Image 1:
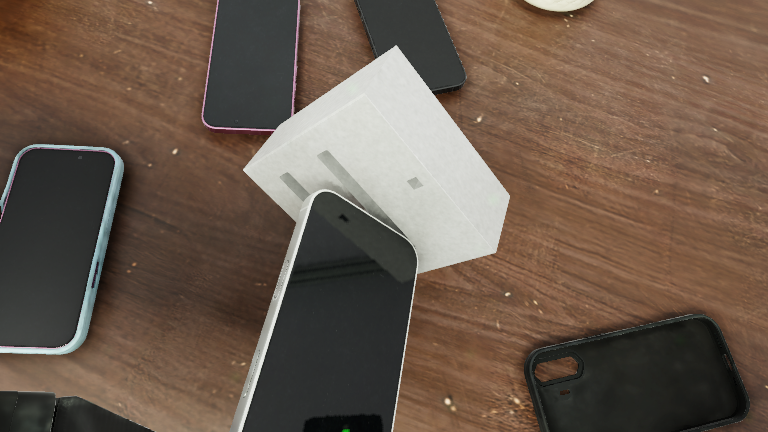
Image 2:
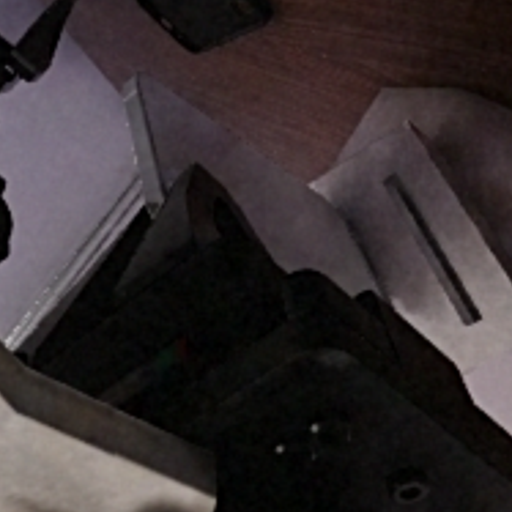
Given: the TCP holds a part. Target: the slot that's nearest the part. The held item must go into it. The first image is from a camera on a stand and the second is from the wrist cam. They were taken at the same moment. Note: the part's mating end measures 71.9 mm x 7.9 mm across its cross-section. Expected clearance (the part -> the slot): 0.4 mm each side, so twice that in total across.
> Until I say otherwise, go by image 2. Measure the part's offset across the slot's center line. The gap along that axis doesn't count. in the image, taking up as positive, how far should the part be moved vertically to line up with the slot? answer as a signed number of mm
-3.1 mm

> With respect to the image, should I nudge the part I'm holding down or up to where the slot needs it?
down

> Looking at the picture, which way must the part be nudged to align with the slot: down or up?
Down

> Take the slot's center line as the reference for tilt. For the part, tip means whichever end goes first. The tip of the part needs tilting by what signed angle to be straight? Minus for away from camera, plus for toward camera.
-8°

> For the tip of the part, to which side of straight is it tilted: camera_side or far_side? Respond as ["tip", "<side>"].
["tip", "camera_side"]

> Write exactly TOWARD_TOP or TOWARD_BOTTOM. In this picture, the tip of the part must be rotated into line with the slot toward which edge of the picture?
TOWARD_TOP

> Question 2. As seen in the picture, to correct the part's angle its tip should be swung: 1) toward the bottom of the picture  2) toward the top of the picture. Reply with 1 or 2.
2

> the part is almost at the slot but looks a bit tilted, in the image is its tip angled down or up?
its tip is angled down.

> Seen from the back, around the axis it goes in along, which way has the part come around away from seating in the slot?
Counterclockwise

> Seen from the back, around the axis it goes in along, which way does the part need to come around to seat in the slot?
Clockwise

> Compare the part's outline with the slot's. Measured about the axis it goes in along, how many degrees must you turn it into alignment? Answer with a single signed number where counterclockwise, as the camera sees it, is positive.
-4 degrees

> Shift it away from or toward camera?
Toward

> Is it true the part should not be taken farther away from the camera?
Yes
